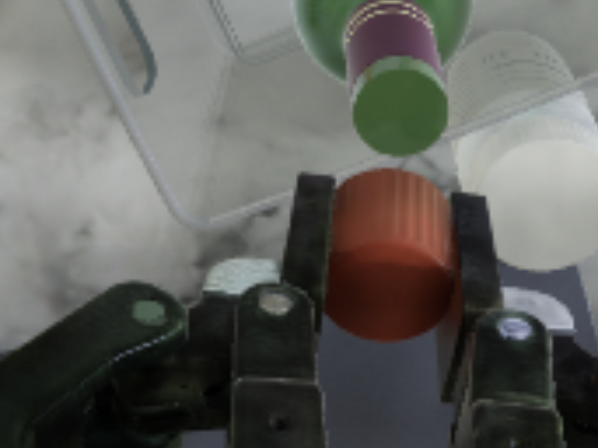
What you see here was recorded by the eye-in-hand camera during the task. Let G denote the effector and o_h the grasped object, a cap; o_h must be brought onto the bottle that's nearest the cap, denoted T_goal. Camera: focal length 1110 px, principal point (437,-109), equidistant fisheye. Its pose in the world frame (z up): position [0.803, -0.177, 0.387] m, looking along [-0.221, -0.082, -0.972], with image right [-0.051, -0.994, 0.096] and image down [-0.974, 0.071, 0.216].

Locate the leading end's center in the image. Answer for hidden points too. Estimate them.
(387,220)
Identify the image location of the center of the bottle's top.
(400,113)
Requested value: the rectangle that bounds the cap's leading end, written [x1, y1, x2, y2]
[322, 167, 451, 269]
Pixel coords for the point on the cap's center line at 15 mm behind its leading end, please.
(386,270)
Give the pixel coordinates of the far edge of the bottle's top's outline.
(406,156)
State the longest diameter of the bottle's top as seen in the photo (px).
97
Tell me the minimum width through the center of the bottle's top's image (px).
88
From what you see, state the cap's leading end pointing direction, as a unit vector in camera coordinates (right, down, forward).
[-0.03, -0.33, 0.94]
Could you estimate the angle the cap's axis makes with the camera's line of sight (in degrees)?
36
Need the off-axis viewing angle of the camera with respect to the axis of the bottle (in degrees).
24
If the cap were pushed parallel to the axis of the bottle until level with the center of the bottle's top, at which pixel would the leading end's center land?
(378,140)
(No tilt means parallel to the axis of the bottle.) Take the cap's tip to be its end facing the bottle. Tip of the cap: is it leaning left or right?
Right.
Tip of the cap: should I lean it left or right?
Left.
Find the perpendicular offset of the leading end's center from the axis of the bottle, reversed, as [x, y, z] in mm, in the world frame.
[6.0, -5.2, 0.0]
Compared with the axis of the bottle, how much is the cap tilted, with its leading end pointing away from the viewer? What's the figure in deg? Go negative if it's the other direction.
-7
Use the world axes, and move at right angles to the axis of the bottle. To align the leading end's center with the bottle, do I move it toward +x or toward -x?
+x
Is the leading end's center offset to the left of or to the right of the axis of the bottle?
left
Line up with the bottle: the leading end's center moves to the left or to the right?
right
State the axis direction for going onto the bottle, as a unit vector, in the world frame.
[0.00, 0.00, -1.00]
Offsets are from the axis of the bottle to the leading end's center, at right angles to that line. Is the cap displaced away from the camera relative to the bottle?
Yes
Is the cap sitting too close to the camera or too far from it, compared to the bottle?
Too far
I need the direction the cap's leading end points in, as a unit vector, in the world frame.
[0.12, -0.08, -0.99]
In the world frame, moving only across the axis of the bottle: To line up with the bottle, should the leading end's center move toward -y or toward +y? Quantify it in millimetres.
5.2 mm -y
